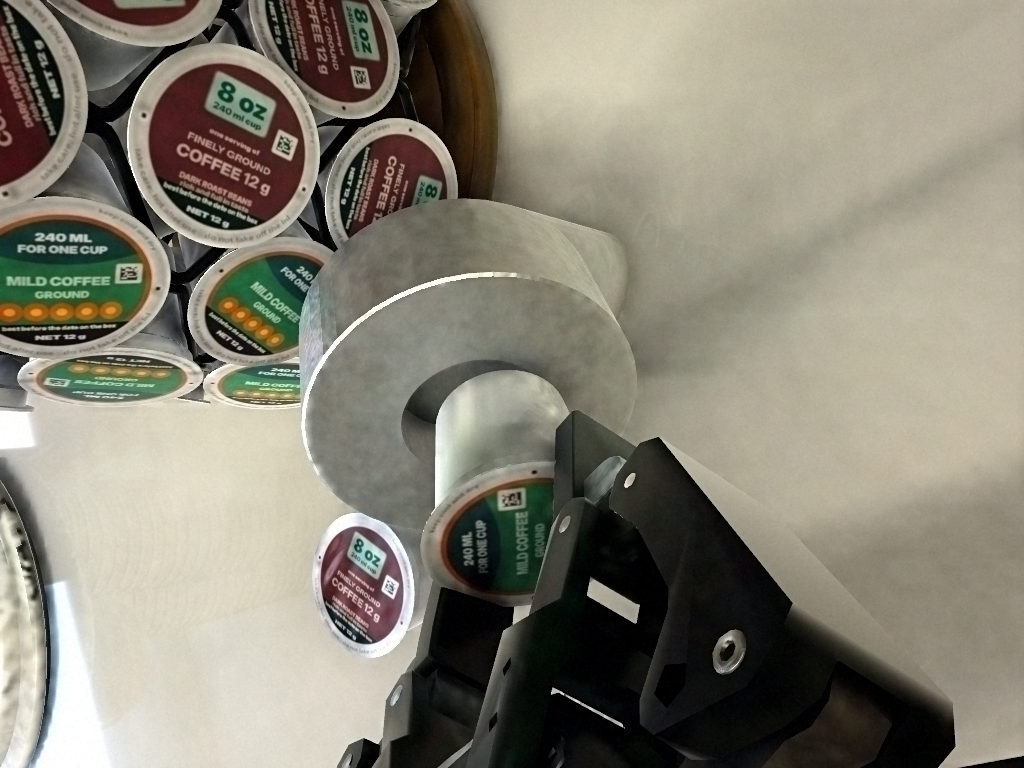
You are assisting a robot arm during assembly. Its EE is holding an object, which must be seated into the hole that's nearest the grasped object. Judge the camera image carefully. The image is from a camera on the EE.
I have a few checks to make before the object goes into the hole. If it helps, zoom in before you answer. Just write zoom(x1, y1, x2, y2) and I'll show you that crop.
zoom(360, 260, 670, 570)
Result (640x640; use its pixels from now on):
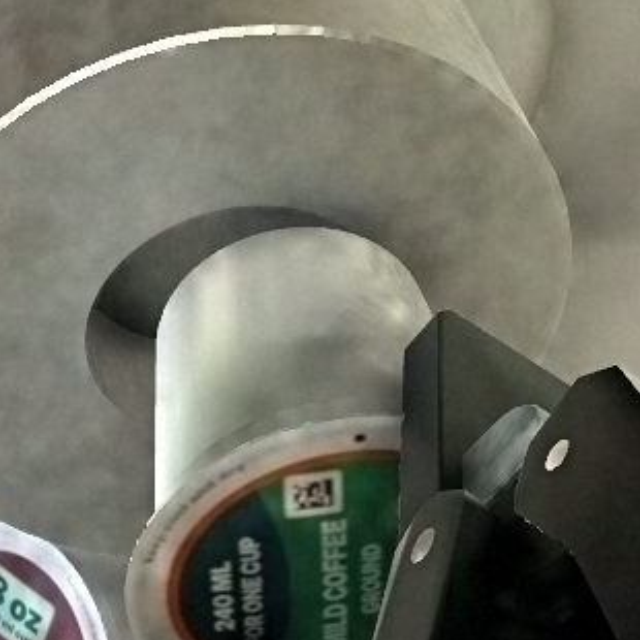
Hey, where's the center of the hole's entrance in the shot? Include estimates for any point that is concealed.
[239, 328]
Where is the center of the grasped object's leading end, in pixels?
[289, 325]
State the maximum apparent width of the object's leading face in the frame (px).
263 px
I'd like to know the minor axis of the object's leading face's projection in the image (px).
196 px
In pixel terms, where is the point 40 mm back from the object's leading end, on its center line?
[340, 549]
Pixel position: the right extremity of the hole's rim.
[387, 285]
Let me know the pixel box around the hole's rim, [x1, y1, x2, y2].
[85, 205, 389, 439]
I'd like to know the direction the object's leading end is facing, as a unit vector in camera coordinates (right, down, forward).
[-0.16, -0.62, 0.77]
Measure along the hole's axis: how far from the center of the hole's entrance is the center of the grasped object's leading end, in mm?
2.0 mm
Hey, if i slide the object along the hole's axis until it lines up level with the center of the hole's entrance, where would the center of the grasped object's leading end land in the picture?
[286, 316]
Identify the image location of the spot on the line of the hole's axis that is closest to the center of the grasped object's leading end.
[242, 338]
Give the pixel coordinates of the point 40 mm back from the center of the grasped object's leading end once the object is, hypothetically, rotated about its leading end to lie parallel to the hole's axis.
[359, 551]
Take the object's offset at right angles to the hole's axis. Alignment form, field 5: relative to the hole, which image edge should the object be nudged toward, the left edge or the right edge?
Left edge
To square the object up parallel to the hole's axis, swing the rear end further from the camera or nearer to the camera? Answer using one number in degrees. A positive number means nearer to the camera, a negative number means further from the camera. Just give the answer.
-1.7
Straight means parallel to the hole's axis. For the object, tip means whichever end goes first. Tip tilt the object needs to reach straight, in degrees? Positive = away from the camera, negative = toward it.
-1.7°
